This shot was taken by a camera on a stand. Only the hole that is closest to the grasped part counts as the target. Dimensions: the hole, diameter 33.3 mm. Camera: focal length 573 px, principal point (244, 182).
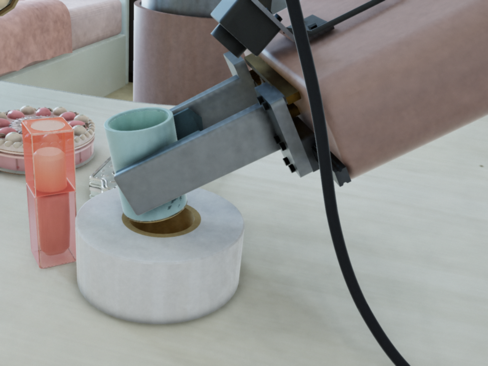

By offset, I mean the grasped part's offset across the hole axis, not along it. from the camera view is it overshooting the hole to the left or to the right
to the left

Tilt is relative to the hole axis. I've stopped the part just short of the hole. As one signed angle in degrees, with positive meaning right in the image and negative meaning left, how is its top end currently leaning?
-11.2°

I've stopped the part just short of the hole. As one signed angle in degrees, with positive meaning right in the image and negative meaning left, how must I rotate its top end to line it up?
11.2°

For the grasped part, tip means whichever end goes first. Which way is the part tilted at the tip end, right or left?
Right
